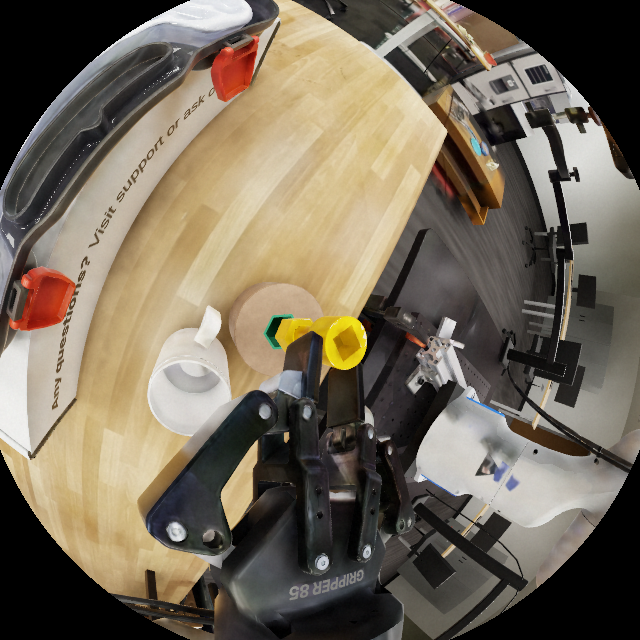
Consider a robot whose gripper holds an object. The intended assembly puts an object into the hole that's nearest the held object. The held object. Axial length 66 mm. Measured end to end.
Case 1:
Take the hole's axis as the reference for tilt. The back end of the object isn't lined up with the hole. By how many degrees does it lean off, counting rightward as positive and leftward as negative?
+6°

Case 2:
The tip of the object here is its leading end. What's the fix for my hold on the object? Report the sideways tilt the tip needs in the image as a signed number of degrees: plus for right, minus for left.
6°

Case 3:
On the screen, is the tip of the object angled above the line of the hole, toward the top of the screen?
No

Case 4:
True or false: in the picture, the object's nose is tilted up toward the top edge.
False

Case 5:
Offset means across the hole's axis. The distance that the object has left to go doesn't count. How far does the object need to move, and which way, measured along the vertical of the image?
3 mm toward the bottom
